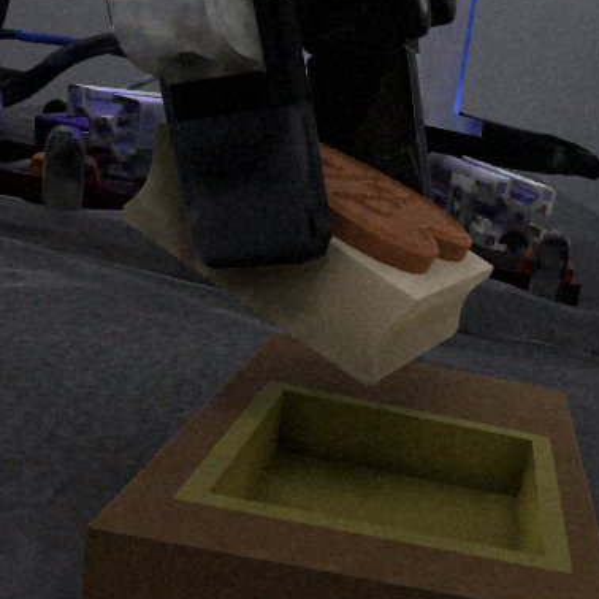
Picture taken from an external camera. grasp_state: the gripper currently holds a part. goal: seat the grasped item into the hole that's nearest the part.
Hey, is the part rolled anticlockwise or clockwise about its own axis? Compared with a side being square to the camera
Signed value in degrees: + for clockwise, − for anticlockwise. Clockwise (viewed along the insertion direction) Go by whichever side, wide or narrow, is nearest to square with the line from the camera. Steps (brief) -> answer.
Across its lower end, its midline runs from (200, 210) to (416, 358)
Square to the camera, that would run from (183, 216) to (424, 346)
So it's rolled about 18° clockwise
Final answer: 18

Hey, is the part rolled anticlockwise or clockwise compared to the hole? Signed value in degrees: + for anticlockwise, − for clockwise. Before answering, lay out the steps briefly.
Across its lower end, its midline runs from (200, 210) to (416, 358)
Matched to the hole, that would run from (186, 214) to (423, 349)
So it's rolled about 14° clockwise
Final answer: -14

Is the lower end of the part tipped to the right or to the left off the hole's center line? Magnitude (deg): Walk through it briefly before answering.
Lower end at (308, 284)
20 mm back along its center line: (355, 193)
If it were straight, that would be at (323, 178)
The difference has a component of 34.6 px to the right
At about 5.55 px/mm, that's 34.6 / 5.55 = 6.2 mm
Its upper end leans asin(6.2 / 20) = 18° that way, so its lower end points to the left
Final answer: Left, 18°

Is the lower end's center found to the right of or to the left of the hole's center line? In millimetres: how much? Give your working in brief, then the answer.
Lower end at (308, 284), hole at (396, 462)
Gap along the axis ≈ 22.4 mm
Pushed straight in, it lands at (293, 393)
Its miss has a component of 112.8 px to the left
Scale that way ≈ 5.35 px/mm
Offset = 112.8 / 5.35 = 21.1 mm
Final answer: Left, 21.1 mm

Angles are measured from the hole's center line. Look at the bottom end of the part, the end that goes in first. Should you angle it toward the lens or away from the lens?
toward

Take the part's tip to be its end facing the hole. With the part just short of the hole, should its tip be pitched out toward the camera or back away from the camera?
Out toward the camera

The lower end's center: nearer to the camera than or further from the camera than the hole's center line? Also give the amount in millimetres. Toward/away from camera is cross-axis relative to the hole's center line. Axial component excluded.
Further, 27.6 mm

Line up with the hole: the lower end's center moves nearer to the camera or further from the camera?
Nearer

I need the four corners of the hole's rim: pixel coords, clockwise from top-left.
(284, 390), (531, 440), (545, 556), (208, 492)

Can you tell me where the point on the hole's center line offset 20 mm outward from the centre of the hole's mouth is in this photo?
(417, 355)

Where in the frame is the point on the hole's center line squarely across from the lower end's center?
(419, 341)
